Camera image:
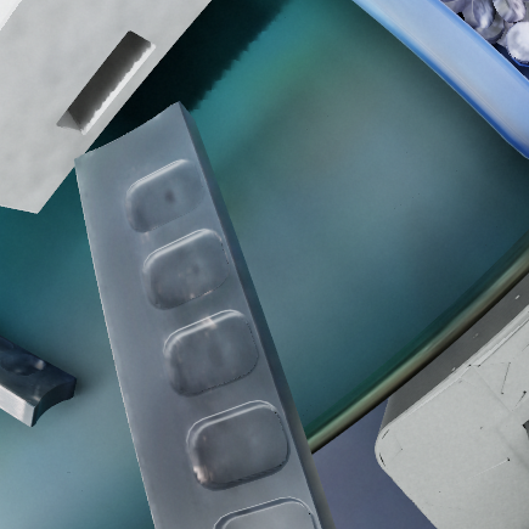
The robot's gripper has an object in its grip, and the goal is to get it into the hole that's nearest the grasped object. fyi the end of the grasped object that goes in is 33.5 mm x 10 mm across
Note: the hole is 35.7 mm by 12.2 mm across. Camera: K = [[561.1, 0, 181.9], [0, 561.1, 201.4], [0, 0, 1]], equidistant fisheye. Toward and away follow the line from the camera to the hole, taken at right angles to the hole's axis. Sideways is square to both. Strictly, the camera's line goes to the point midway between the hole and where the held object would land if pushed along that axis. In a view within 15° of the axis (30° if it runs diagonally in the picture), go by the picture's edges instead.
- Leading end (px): (133,138)
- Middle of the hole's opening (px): (105,85)
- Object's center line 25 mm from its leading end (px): (154,215)
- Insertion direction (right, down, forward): [-0.49, -0.70, 0.52]
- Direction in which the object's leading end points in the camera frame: [-0.25, -0.81, 0.53]
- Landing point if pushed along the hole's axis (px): (101,93)

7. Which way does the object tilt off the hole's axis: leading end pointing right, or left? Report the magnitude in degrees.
15.1° right

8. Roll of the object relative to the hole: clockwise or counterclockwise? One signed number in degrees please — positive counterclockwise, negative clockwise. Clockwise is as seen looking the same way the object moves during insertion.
-15.3

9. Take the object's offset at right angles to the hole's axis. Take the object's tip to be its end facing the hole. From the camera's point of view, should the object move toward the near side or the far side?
Toward the near side.
